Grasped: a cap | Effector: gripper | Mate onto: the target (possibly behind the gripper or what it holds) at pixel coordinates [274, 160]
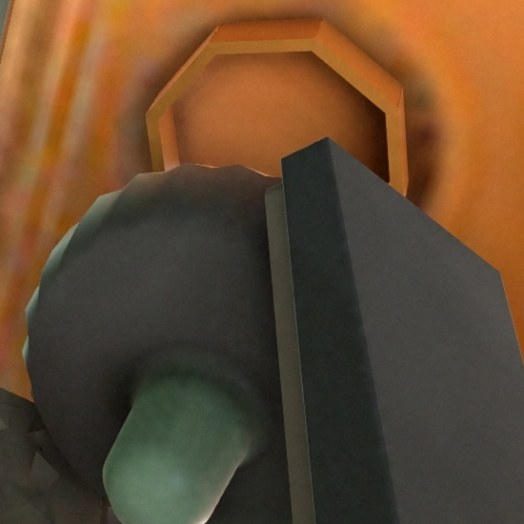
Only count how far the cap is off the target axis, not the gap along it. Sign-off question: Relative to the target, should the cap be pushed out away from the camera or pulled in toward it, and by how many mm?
In toward the camera, 0.7 mm
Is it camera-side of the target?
No.
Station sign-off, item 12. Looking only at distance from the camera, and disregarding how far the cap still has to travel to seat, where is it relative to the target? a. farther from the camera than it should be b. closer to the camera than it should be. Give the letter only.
a
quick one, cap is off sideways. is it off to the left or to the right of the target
to the right
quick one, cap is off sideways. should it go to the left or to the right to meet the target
to the left
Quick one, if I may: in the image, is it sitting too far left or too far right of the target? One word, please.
right
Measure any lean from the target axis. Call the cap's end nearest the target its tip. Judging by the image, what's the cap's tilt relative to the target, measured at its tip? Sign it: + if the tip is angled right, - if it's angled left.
5°
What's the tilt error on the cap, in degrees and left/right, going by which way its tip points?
5° right
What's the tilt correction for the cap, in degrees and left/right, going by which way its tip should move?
5° left
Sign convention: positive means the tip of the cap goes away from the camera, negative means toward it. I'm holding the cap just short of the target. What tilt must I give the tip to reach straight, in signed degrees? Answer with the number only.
4
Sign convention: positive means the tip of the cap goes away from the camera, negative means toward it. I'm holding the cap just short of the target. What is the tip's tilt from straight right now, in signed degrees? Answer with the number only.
-4
